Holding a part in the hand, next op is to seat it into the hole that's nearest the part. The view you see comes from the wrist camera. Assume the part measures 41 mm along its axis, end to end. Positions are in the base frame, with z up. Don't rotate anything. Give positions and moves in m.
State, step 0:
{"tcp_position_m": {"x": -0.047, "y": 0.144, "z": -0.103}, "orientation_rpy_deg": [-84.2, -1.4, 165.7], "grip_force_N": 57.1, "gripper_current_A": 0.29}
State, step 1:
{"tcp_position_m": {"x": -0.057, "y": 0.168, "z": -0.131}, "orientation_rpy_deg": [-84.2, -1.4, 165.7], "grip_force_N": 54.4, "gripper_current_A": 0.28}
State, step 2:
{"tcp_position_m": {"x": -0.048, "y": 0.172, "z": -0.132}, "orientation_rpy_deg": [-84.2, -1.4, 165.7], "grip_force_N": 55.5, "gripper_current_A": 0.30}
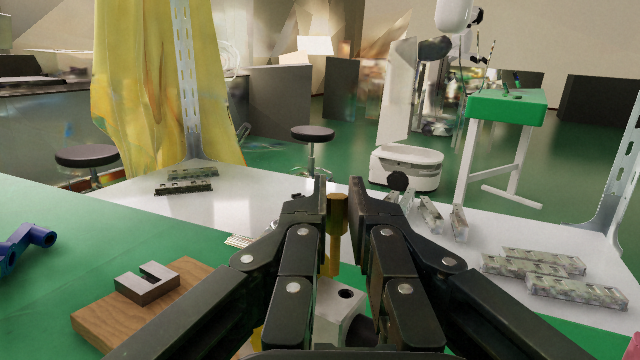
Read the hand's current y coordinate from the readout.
0.172 m
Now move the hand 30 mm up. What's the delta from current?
{"x": 0.000, "y": 0.000, "z": 0.030}
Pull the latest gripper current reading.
0.30 A
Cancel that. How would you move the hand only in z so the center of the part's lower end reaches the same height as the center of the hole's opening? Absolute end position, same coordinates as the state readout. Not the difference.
{"x": -0.048, "y": 0.172, "z": -0.142}
